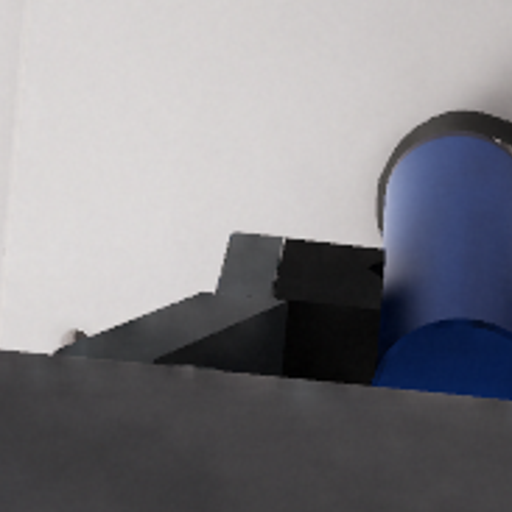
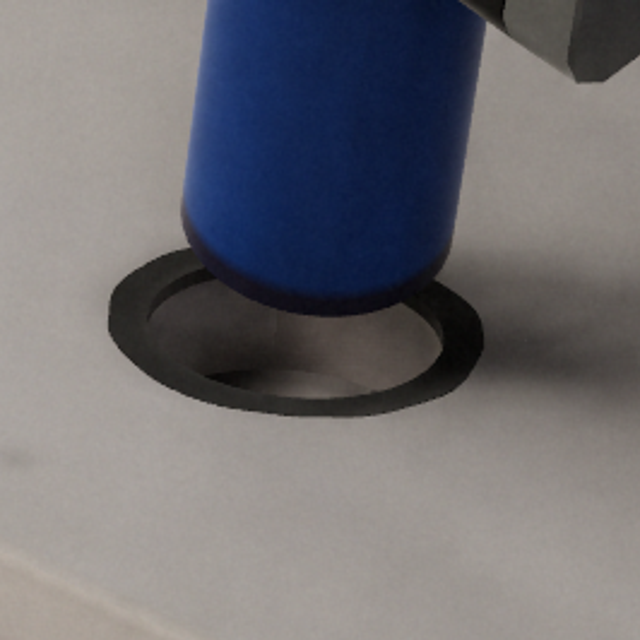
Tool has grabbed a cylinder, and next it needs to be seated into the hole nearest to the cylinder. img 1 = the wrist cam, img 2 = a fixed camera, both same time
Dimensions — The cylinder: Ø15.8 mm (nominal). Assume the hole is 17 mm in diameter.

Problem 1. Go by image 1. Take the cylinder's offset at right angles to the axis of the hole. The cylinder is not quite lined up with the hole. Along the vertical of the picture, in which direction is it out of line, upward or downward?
Upward
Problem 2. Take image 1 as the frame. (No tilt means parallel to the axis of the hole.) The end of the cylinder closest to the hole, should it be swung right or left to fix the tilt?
It should be swung right.
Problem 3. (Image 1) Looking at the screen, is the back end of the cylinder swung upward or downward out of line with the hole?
downward
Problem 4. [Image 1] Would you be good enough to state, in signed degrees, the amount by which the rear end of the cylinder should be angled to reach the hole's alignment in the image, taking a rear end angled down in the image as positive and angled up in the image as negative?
-13.8°
